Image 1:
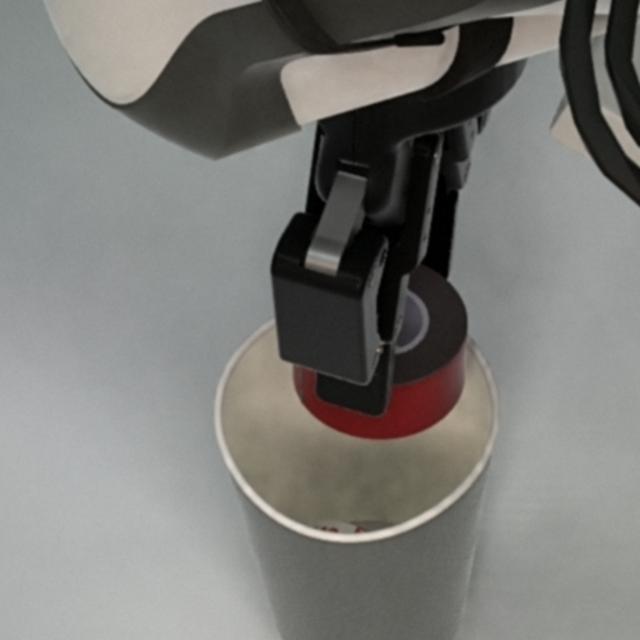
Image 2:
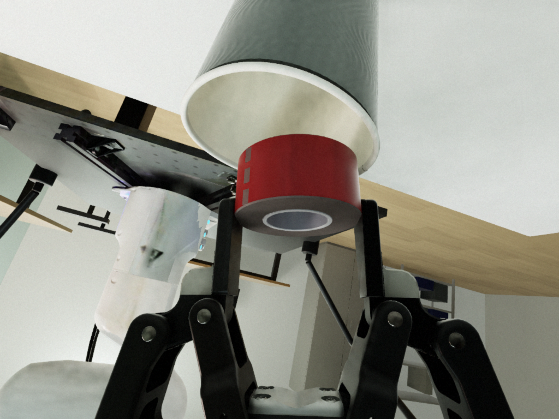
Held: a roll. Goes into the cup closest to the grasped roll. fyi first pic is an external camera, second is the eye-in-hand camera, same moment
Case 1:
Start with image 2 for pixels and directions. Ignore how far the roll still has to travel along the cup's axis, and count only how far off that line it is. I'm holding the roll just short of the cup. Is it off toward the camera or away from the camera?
It's off away from the camera.
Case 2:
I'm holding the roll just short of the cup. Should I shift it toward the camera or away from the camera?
I should shift it toward the camera.
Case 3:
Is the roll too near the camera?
No
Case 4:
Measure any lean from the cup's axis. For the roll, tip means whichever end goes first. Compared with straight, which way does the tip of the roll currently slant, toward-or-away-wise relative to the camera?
Away from the camera
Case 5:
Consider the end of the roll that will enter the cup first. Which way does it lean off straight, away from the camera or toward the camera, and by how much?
Away from the camera, 3°
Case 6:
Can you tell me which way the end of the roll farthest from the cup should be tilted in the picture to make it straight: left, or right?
Left
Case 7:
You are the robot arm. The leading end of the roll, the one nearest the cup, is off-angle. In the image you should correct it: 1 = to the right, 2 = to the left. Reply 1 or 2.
1
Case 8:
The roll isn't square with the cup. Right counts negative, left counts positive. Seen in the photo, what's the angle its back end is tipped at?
-11°
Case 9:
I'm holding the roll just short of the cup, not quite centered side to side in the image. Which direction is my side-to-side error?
Rightward.
